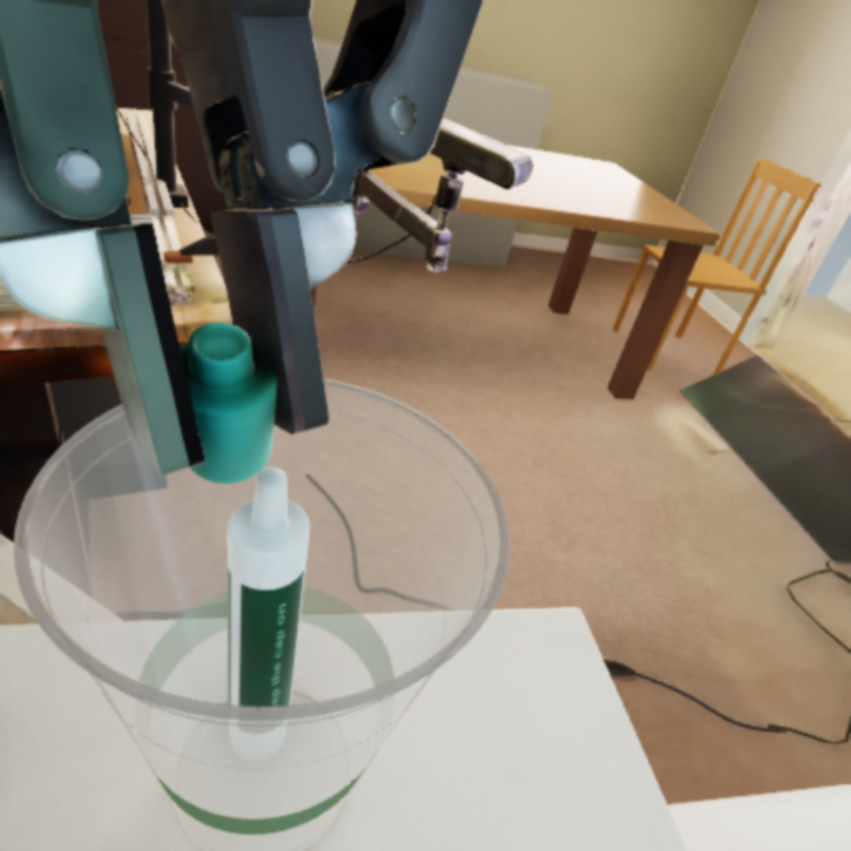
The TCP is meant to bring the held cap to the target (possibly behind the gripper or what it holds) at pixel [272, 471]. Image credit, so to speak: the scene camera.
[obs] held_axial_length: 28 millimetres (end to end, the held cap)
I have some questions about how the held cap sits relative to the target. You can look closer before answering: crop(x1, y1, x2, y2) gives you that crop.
crop(100, 310, 350, 560)
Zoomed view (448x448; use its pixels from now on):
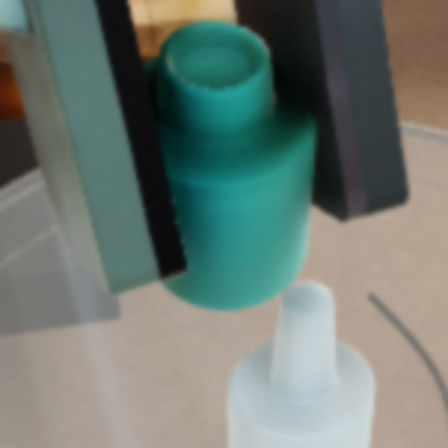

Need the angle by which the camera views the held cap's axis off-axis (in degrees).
39

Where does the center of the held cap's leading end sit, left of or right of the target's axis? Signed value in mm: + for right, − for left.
-9

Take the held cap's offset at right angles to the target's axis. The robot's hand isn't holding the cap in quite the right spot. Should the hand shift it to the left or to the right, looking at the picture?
It should shift it to the right.

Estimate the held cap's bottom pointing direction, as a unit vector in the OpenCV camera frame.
[-0.19, 0.65, 0.73]

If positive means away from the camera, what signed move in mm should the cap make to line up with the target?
+2 mm

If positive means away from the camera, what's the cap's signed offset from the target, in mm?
-2 mm

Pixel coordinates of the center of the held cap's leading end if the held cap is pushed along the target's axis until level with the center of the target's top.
(228, 300)

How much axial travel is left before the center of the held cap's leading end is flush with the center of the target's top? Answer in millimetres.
8 mm

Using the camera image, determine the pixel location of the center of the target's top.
(308, 288)

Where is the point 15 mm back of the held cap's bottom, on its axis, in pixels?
(221, 150)

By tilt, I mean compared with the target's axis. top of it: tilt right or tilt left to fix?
right

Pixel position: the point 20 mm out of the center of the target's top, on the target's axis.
(316, 145)

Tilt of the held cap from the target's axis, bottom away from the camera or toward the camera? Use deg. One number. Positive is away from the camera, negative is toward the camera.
+13

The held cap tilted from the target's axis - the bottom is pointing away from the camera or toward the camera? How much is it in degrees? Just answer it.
13° away

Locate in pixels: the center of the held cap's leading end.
(228, 245)

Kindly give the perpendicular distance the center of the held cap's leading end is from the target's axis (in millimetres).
9
